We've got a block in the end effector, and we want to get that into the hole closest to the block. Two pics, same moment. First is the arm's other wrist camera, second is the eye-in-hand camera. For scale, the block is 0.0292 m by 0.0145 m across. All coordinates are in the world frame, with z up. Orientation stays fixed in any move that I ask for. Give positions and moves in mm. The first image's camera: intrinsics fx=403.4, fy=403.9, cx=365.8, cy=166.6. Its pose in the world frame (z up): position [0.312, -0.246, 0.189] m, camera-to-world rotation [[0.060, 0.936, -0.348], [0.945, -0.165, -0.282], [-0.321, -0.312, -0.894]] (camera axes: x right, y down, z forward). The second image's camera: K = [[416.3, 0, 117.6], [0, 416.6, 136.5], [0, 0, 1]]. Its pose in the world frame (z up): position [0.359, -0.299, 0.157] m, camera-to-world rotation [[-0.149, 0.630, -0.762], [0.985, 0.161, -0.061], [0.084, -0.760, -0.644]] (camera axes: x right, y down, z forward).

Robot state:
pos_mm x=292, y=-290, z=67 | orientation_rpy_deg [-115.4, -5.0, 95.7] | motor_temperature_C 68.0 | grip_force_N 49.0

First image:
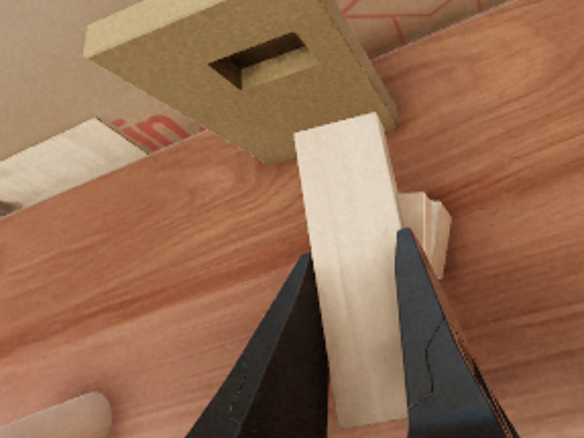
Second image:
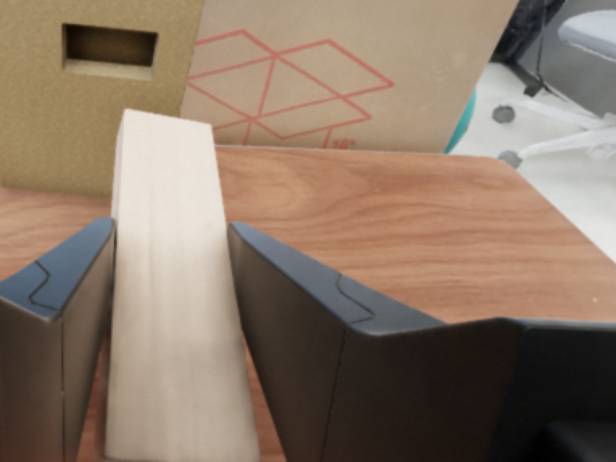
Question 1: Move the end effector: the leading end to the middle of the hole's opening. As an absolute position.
x=265, y=-314, z=78
